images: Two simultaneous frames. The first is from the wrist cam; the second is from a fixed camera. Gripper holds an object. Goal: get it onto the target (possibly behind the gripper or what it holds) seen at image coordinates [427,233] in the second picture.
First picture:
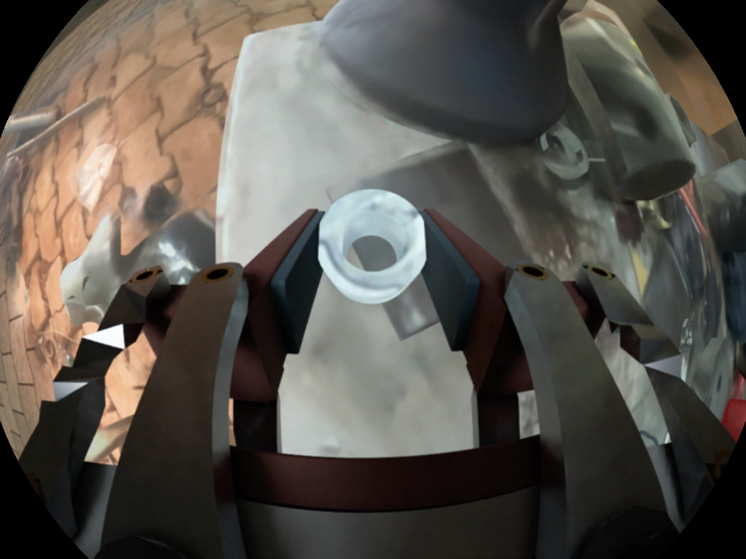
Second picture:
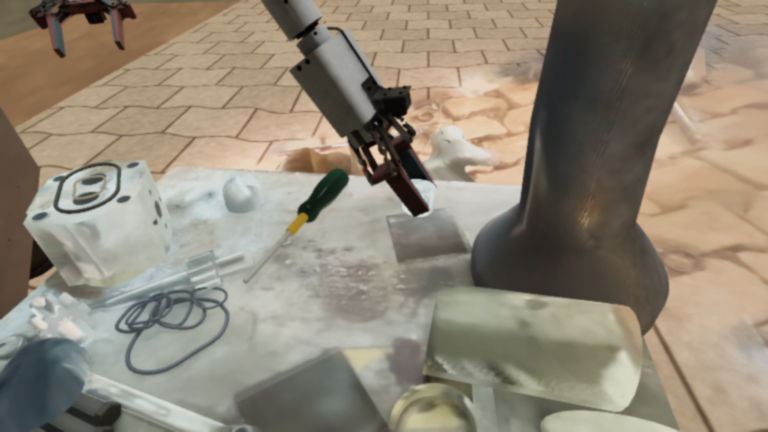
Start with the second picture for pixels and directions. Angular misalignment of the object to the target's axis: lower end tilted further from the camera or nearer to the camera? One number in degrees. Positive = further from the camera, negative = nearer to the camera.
0

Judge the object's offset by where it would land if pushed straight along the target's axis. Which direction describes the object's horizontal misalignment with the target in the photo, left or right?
Left

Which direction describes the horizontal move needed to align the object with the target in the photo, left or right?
Right

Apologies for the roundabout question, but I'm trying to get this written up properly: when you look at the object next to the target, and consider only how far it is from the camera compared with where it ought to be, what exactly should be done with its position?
Move it closer to the camera

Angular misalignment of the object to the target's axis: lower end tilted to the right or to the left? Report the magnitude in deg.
Left, 4°
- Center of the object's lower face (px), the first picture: (371, 259)
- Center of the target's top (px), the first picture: (439, 226)
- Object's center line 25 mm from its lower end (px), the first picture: (372, 241)
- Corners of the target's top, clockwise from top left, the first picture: (324, 188), (466, 137), (538, 266), (398, 344)
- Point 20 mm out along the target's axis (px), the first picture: (451, 212)
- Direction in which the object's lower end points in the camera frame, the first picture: [-0.02, 0.17, 0.98]
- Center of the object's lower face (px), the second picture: (417, 206)
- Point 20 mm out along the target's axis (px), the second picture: (427, 219)
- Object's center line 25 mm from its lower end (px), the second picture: (419, 189)
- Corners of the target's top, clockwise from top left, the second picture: (385, 214), (452, 206), (475, 253), (398, 264)
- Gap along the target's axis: 10 mm
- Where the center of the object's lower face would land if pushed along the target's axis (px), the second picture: (417, 213)
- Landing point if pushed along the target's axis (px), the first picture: (370, 263)
